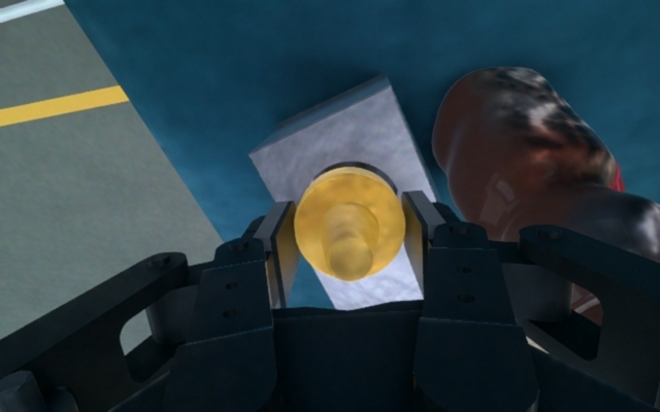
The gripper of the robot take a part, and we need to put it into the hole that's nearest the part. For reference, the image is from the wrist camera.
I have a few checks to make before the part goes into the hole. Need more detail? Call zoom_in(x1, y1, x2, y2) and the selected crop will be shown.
zoom_in(210, 100, 470, 360)
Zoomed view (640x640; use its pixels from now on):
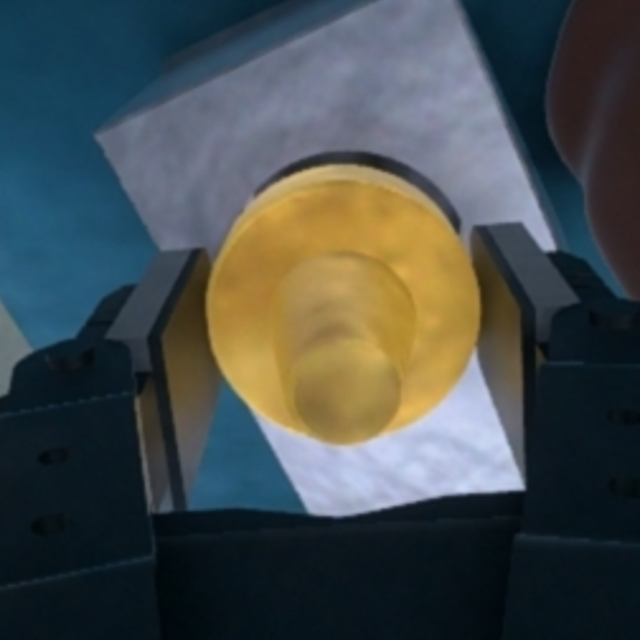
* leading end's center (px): (341, 285)
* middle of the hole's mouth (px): (348, 267)
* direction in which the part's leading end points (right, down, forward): [0.04, -0.25, 0.97]
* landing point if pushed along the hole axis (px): (344, 266)
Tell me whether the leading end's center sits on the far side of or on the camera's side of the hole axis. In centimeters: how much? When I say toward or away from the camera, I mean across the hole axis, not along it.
0.01 cm to the camera's side
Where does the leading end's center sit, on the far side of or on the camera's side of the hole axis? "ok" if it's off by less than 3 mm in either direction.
ok
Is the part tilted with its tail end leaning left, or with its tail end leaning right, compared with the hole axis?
right
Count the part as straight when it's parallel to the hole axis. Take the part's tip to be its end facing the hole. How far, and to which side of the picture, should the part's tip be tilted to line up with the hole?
2.7° to the right
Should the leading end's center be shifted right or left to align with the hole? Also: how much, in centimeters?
0.06 cm right
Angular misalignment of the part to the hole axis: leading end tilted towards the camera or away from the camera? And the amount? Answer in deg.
8.4 degrees away
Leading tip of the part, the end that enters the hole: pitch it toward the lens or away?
Toward the lens
